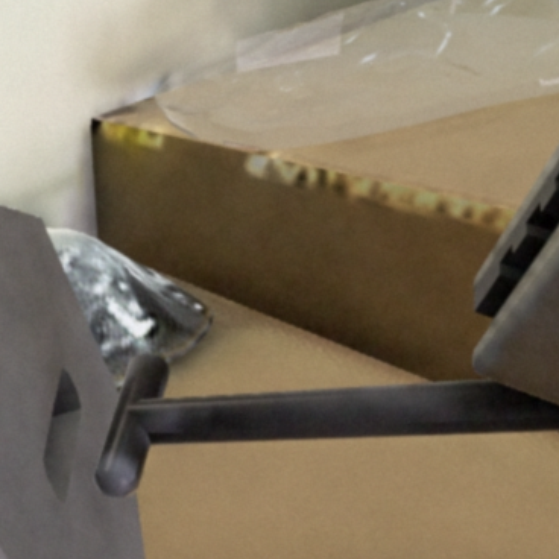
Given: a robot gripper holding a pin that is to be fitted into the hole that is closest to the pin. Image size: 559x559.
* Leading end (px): (113, 424)
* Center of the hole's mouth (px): (63, 431)
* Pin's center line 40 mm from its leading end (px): (527, 404)
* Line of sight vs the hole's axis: 72°
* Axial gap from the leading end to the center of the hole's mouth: 6.9 mm
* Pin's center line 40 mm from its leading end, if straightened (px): (510, 317)
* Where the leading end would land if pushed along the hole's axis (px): (56, 439)
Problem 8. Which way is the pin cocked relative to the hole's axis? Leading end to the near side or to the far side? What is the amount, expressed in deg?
Far side, 7°
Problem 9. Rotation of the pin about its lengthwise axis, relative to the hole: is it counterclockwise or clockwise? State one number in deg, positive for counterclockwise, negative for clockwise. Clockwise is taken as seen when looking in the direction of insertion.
9
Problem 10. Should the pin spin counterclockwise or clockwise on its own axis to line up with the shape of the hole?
Clockwise
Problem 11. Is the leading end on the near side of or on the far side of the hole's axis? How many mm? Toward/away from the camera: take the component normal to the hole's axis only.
Near side, 3.4 mm
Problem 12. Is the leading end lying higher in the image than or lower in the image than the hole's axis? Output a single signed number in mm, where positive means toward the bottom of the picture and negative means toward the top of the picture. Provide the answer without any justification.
0.6
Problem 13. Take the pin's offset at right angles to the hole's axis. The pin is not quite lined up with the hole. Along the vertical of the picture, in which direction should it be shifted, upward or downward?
Upward
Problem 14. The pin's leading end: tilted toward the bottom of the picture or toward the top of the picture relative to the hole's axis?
Up
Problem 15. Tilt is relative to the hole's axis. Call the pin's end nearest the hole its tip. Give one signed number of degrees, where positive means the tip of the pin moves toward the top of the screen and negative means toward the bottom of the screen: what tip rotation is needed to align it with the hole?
-12
